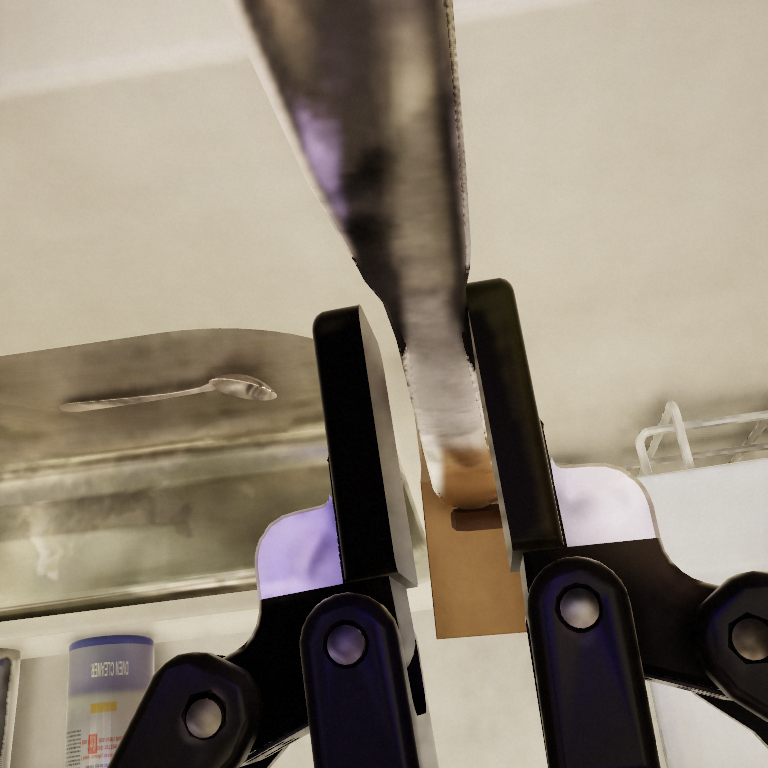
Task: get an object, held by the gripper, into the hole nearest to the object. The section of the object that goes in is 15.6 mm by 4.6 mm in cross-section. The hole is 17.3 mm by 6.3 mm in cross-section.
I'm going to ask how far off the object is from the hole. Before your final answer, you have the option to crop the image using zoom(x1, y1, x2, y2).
zoom(310, 340, 640, 670)
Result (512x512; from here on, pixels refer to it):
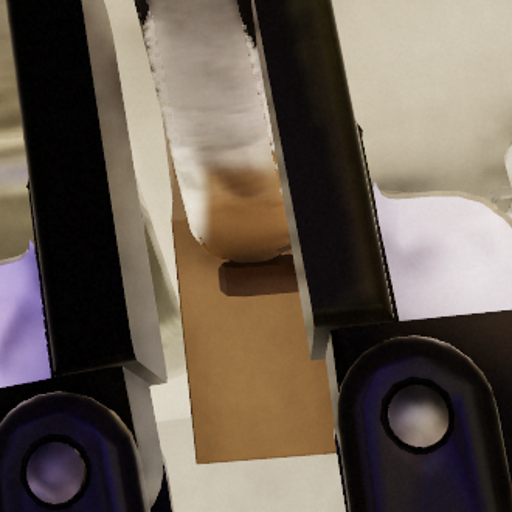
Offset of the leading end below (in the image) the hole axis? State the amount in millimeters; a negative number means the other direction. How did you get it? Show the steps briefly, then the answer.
Leading end at [252, 252], hole at [272, 275]
Gap along the axis ≈ 3.9 mm
Pushed straight in, it lands at [251, 246]
Its miss has a component of 28.1 px toward the top of the picture
Scale that way ≈ 6.13 px/mm
Offset = 28.1 / 6.13 = 4.6 mm
Final answer: -4.6
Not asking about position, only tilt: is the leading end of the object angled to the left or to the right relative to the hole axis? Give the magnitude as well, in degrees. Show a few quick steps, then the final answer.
Leading end at [252, 252]
50 mm back along its center line: [228, 151]
If it were straight, that would be at [269, 354]
The difference has a component of 41.7 px to the left
At about 8.16 px/mm, that's 41.7 / 8.16 = 5.1 mm
Its tail end leans asin(5.1 / 50) = 6° that way, so its leading end points to the right
Final answer: Right, 6°
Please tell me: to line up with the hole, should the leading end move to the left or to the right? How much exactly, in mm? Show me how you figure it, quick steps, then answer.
Leading end at [252, 252], hole at [272, 275]
Gap along the axis ≈ 3.9 mm
Pushed straight in, it lands at [251, 246]
Its miss has a component of 21.4 px to the left
Scale that way ≈ 6.31 px/mm
Offset = 21.4 / 6.31 = 3.4 mm
Final answer: Right, 3.4 mm
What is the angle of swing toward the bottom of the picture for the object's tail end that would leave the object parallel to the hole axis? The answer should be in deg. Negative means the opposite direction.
29
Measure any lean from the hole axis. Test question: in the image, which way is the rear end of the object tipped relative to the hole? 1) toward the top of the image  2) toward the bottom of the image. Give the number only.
1
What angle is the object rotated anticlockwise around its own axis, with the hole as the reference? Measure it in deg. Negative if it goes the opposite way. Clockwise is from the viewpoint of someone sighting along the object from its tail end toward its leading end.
0
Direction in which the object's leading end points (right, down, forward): [0.15, 0.37, 0.92]
